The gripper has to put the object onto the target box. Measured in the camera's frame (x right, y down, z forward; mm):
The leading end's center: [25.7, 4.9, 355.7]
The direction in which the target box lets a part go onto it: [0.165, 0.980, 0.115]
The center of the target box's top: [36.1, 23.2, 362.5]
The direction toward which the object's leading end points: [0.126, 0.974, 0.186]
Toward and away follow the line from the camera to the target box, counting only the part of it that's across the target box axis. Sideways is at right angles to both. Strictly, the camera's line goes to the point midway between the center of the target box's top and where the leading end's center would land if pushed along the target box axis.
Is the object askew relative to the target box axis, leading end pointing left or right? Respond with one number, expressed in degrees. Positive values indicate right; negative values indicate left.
-2

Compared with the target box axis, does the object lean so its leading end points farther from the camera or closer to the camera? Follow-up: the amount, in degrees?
farther, 4°

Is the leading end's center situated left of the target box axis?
yes

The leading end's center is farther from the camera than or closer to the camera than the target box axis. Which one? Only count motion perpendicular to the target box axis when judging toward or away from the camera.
closer
